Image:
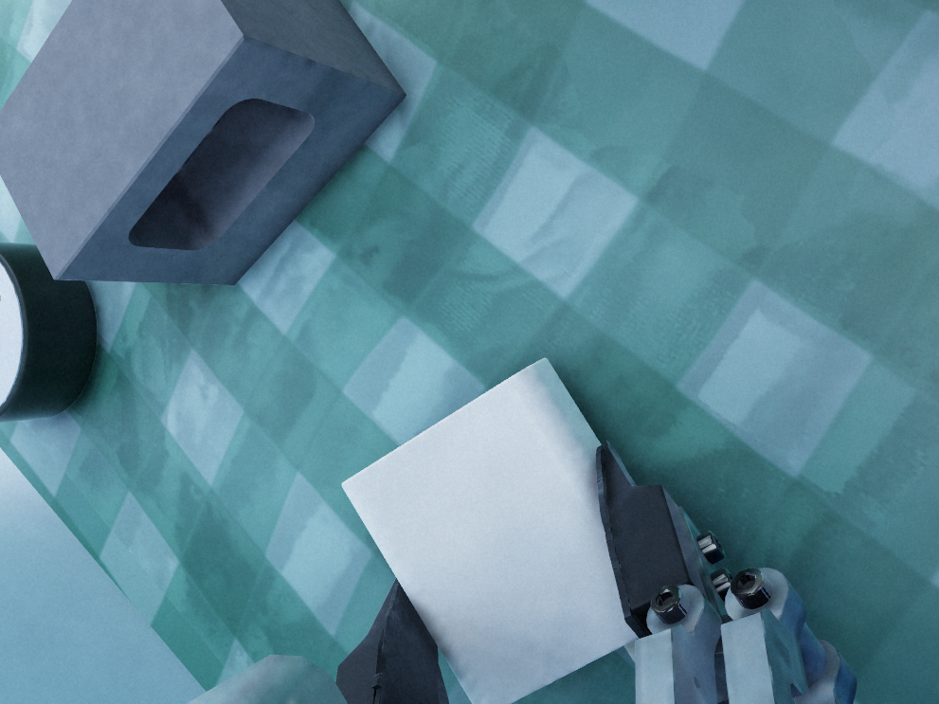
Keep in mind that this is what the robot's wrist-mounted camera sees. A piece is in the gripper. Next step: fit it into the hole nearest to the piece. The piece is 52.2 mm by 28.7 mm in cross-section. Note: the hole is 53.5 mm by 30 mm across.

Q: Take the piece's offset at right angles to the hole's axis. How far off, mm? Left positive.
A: -15.1 mm

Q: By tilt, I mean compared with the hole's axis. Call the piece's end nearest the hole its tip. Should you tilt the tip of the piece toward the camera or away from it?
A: away

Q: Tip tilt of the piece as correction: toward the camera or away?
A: As correction, the tip should be tilted 12.1° away from the camera.
